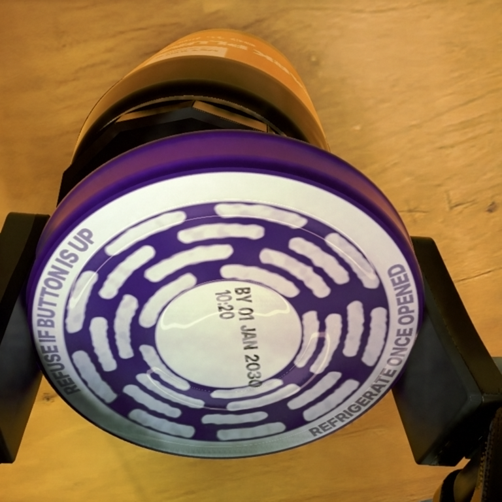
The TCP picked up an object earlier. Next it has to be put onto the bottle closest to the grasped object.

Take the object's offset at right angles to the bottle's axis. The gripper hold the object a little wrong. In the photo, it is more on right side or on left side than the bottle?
Right side
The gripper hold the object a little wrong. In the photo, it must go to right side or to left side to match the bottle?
Left side
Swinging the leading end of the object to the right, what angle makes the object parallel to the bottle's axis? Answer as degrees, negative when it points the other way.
6
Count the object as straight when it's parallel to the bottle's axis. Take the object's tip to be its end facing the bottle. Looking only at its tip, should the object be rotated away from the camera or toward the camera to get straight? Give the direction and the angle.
Away from the camera, 8°
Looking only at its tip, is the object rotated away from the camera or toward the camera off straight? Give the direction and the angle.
Toward the camera, 8°
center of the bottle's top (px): (188, 246)
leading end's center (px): (227, 304)
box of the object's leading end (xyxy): [34, 127, 415, 424]
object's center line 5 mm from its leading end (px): (228, 324)
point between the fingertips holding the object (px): (226, 239)
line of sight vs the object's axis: 41°
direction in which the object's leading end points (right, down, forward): [-0.06, -0.57, 0.82]
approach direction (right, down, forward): [0.02, -0.43, 0.90]
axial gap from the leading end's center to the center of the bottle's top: 24 mm
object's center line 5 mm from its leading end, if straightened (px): (226, 320)
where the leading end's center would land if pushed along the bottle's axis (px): (234, 248)
